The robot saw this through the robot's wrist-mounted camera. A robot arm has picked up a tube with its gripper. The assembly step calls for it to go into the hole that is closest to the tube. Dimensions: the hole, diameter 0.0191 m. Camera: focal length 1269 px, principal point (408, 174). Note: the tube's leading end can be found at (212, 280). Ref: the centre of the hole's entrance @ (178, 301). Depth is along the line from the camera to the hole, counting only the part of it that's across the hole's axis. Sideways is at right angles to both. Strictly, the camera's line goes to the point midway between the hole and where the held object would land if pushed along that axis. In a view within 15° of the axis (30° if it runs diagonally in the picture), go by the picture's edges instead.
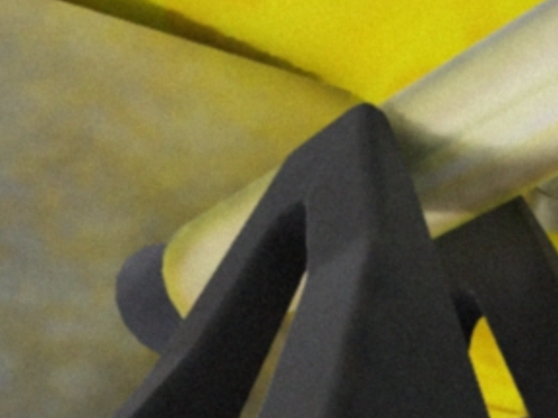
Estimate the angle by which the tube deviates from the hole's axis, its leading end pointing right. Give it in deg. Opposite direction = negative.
-13
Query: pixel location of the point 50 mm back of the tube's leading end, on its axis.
(467, 136)
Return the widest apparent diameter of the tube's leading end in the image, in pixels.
125 px
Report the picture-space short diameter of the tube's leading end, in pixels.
94 px
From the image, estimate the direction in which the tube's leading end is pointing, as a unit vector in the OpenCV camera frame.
[-0.68, 0.38, 0.62]
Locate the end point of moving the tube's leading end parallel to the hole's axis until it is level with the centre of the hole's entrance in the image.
(185, 310)
